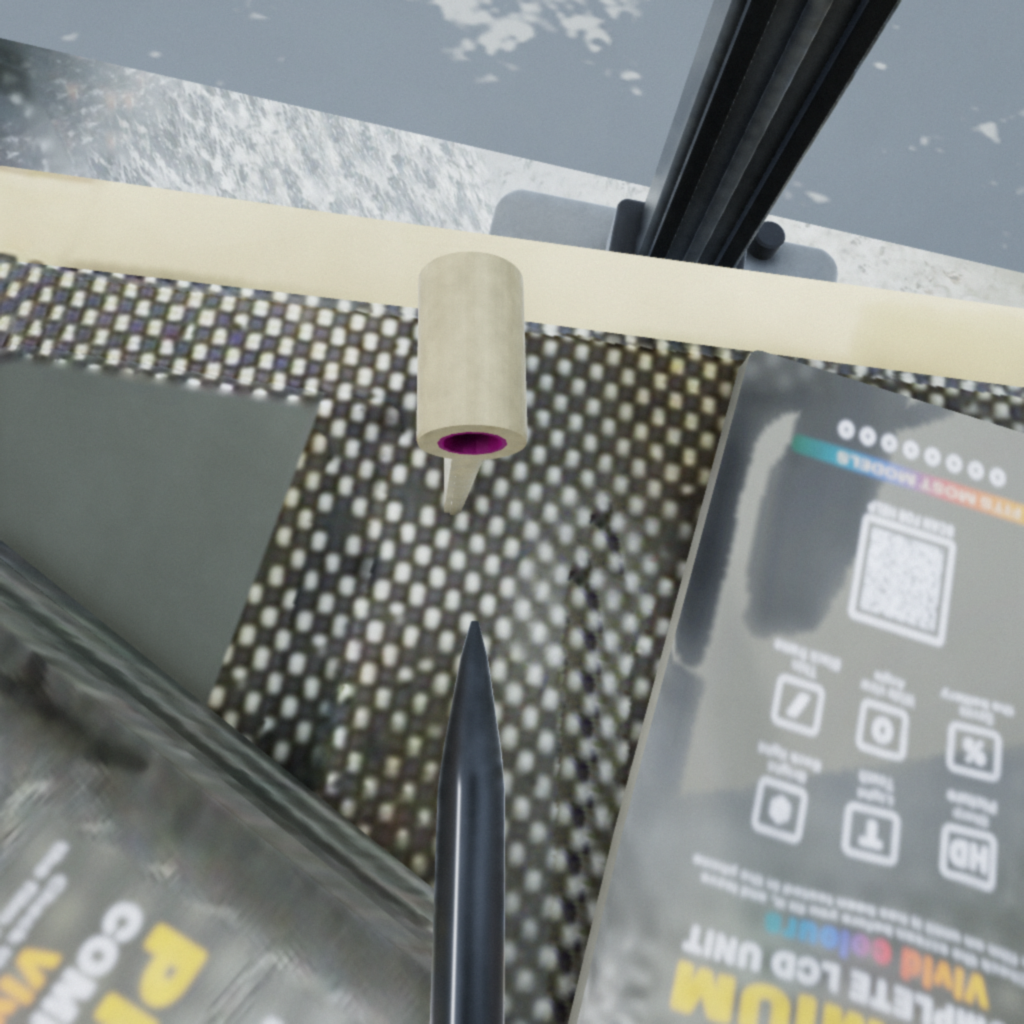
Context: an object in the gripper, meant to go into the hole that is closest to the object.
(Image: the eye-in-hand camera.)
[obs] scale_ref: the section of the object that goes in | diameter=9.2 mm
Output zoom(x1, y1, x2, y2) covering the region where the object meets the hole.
zoom(230, 310, 750, 830)
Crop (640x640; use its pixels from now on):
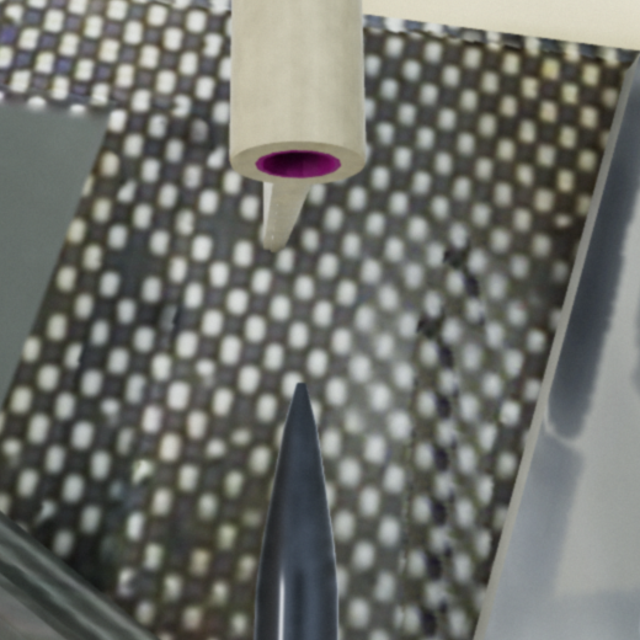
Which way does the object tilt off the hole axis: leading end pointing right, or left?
right
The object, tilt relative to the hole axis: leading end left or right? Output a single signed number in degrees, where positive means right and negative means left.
2
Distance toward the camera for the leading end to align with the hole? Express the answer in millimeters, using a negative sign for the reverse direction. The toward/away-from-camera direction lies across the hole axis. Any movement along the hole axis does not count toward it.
-6.3
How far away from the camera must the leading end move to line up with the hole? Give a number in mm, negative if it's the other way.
6.3
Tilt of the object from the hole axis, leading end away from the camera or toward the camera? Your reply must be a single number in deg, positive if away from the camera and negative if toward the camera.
6
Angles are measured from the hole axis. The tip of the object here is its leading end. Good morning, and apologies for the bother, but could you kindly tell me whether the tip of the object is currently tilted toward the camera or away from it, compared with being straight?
Away
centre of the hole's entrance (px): (298, 164)
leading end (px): (301, 383)
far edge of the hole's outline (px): (298, 176)
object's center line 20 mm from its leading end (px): (297, 562)
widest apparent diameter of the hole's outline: 75 px
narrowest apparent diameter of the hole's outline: 24 px
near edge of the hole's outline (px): (298, 152)
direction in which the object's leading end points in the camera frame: [0.00, -0.95, 0.32]
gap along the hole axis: 29.6 mm
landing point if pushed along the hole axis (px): (299, 148)
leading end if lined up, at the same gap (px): (300, 386)
